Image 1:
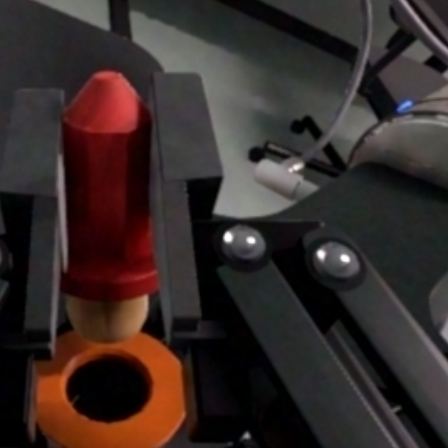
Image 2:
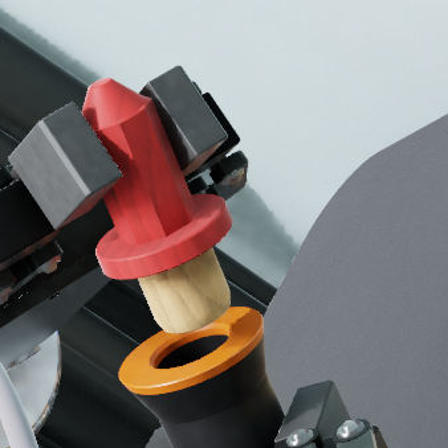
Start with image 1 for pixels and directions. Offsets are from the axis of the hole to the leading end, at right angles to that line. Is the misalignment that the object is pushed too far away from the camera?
Yes
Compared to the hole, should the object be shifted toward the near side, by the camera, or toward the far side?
Toward the near side, 8 mm.
